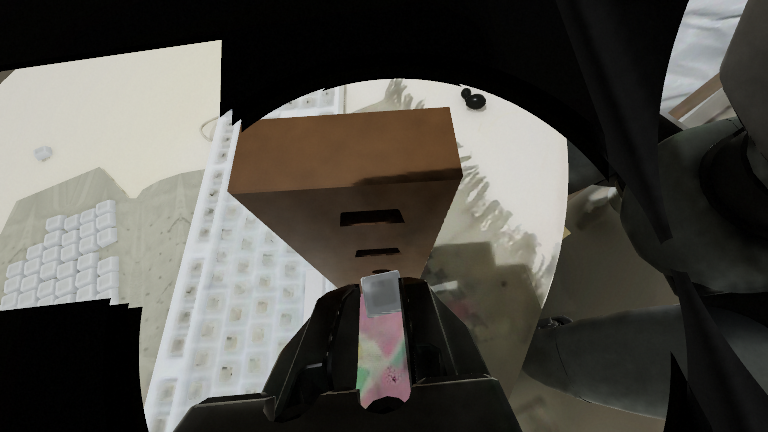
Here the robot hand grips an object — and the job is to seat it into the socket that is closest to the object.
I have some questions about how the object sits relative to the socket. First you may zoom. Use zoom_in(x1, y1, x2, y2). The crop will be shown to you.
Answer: zoom_in(310, 200, 430, 320)
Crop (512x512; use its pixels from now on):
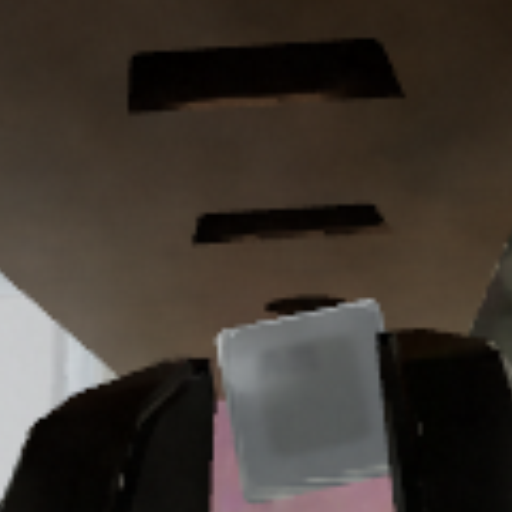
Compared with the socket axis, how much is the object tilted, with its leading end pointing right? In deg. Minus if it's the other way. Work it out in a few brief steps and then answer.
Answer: Leading end at [294, 310]
10 mm back along its center line: [316, 417]
If it were straight, that would be at [299, 419]
The difference has a component of 16.3 px right
At about 10.9 px/mm, that's 16.3 / 10.9 = 1.5 mm
Its tail end leans asin(1.5 / 10) = 9° that way, so its leading end points left
Final answer: -9
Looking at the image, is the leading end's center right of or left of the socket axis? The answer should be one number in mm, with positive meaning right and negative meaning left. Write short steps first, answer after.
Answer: Leading end at [294, 310], socket at [289, 224]
Gap along the axis ≈ 8.3 mm
Pushed straight in, it lands at [291, 226]
Its miss has a component of 1.5 px right
Scale that way ≈ 10.26 px/mm
Offset = 1.5 / 10.26 = 0.1 mm
Final answer: 0.1
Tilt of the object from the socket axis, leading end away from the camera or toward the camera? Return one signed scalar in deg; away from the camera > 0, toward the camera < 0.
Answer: -3
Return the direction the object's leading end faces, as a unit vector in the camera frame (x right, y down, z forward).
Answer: [-0.20, -0.92, 0.34]
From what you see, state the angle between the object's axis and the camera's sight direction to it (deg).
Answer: 81
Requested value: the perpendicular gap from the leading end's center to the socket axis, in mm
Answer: 0.6
